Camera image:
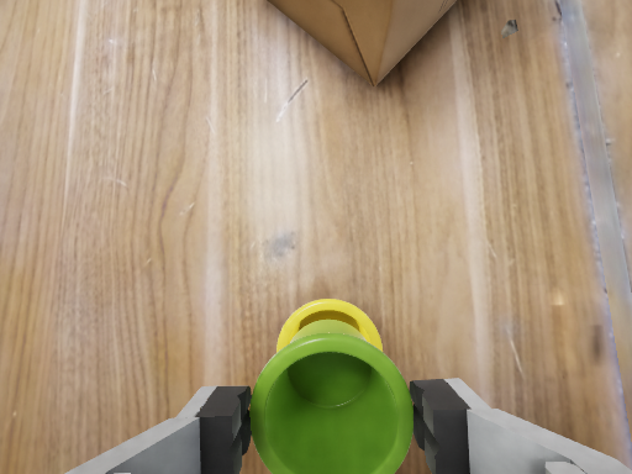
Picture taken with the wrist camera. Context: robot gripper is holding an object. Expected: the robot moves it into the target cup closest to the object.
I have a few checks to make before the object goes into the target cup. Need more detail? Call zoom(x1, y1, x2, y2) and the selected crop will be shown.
zoom(250, 250, 450, 450)
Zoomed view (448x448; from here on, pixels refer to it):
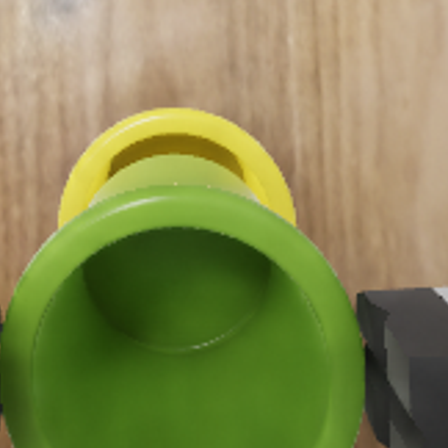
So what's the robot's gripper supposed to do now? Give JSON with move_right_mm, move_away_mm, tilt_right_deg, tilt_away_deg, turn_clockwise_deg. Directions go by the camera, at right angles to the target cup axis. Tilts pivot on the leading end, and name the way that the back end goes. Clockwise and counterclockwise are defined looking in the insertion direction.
{"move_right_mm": 0.2, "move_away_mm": 2.1, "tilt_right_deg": -1, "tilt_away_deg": -5, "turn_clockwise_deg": 0}
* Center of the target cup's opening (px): [176, 233]
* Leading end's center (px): [175, 252]
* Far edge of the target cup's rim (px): [177, 337]
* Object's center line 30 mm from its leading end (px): [179, 349]
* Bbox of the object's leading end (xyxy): [77, 153, 274, 351]
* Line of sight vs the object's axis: 25°
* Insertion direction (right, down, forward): [0.05, 0.10, 0.99]
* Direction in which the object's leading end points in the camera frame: [0.03, 0.01, 1.00]
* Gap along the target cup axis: 17.0 mm
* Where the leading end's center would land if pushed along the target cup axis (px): [175, 223]
